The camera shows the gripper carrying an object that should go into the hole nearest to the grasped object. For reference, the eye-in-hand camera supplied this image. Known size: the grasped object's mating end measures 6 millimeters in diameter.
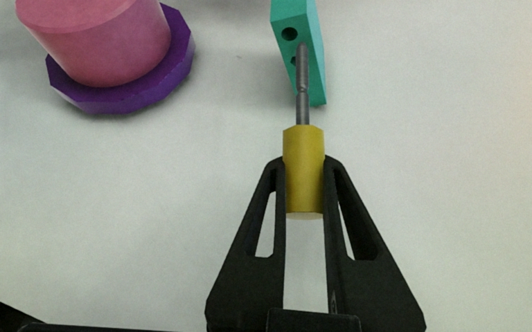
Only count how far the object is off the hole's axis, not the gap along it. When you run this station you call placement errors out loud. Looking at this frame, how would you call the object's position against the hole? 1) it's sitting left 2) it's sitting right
2

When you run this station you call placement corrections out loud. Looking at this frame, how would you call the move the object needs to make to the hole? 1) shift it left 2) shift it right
1

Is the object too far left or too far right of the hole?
right

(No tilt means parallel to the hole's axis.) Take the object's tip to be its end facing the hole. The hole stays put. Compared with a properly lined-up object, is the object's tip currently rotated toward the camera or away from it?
The tip is rotated 7.2° toward the camera.

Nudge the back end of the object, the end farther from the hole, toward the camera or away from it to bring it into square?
Toward the camera

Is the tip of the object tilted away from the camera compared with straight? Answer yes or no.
no
